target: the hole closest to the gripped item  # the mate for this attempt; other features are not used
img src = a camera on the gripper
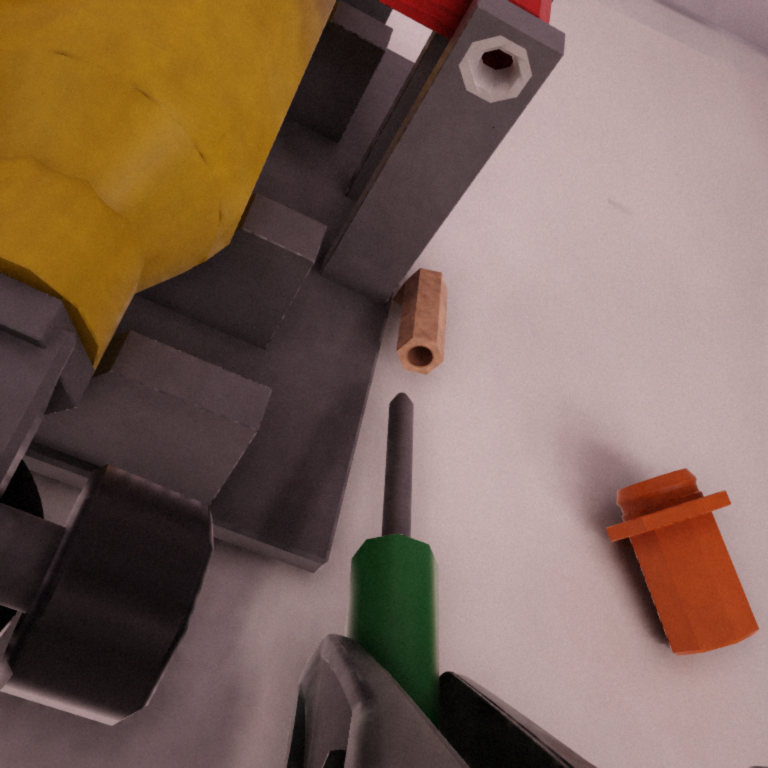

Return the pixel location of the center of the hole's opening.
[420, 356]
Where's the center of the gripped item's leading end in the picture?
[402, 395]
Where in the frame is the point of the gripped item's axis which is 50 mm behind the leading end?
[395, 560]
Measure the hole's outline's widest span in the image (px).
26 px
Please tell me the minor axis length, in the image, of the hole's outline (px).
20 px
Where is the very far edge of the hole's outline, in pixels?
[418, 366]
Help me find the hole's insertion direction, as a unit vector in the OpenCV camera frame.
[0.09, -0.63, 0.77]
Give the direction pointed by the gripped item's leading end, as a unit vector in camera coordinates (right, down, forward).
[0.04, -0.64, 0.76]
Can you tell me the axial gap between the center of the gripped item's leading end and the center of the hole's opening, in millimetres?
13.8 mm
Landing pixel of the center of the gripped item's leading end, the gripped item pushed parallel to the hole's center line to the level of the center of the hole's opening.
[405, 361]
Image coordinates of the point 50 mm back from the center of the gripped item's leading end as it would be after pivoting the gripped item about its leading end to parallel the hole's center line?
[383, 557]
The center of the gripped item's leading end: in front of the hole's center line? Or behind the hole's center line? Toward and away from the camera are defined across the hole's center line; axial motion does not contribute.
behind
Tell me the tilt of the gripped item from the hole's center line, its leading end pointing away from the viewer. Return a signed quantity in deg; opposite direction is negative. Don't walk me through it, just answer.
-0.6
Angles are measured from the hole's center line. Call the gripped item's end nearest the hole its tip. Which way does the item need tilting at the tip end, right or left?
Right
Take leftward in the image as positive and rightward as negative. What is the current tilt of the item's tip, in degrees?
2.7°
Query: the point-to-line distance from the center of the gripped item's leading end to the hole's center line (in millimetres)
4.1 mm
